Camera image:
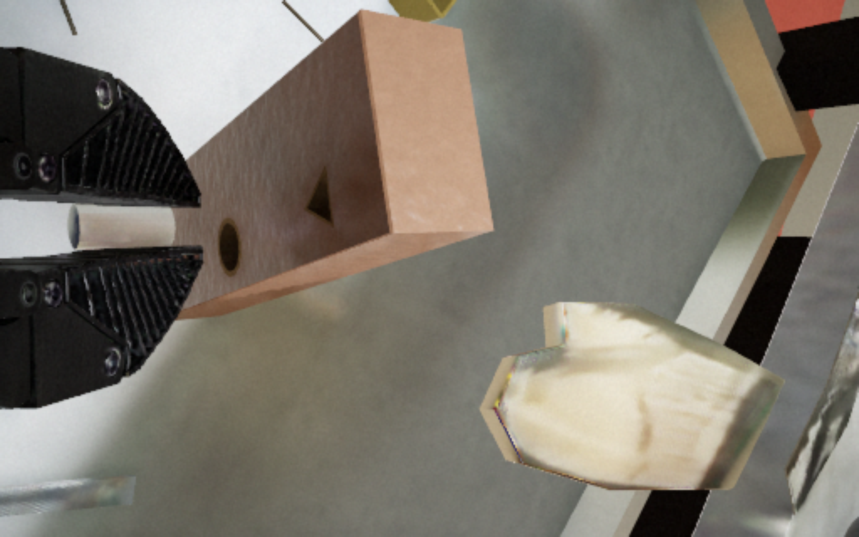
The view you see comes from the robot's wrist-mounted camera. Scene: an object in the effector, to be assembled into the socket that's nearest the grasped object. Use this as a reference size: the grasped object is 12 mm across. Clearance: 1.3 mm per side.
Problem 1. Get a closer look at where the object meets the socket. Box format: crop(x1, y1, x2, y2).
crop(0, 70, 270, 340)
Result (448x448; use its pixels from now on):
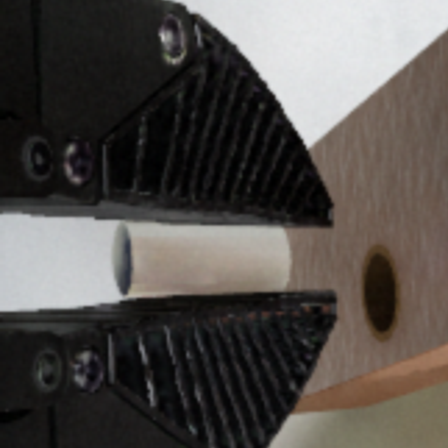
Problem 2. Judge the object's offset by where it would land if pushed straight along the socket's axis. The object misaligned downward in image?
No
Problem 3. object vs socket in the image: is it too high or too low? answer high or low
high
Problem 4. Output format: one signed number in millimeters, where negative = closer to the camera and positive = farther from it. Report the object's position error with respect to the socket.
-2
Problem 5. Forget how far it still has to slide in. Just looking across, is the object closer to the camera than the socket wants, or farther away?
closer
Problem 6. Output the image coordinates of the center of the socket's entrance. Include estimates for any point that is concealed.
[379, 293]
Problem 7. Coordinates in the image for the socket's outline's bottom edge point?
[381, 333]
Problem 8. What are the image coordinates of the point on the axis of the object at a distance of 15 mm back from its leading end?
[187, 259]
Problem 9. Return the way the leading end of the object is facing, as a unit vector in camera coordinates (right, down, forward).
[0.77, -0.04, 0.64]
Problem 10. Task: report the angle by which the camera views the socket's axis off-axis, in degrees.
67
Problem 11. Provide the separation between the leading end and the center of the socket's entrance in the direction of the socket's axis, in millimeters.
18
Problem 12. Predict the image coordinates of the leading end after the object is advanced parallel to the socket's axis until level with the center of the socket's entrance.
[383, 256]
